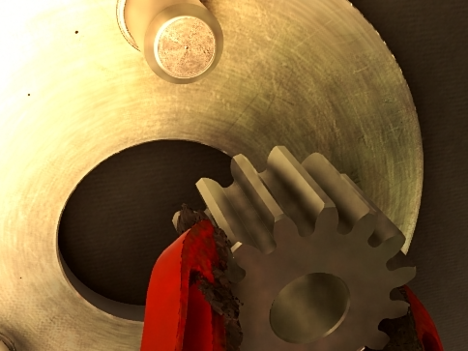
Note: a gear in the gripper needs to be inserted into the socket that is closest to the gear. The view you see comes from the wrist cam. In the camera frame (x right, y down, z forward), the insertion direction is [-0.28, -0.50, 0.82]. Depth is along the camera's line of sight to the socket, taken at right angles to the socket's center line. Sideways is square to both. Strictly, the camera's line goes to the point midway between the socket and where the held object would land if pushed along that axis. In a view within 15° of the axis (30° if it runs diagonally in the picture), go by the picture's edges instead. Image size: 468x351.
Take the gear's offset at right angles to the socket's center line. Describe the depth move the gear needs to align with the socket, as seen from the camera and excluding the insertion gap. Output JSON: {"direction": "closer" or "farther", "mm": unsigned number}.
{"direction": "farther", "mm": 5}

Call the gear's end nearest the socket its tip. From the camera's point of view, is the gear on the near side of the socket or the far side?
The near side.

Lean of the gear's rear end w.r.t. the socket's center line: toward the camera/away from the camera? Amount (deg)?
0 degrees

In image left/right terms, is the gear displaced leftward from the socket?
No

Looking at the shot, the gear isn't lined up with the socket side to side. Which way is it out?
Right
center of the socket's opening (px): (166,238)
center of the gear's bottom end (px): (265,239)
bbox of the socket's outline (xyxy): [59, 140, 266, 323]
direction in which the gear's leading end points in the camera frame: [-0.29, -0.49, 0.82]

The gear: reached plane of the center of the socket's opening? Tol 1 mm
no
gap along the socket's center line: 26 mm
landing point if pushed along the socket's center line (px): (232,184)
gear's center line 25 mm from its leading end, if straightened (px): (308,309)
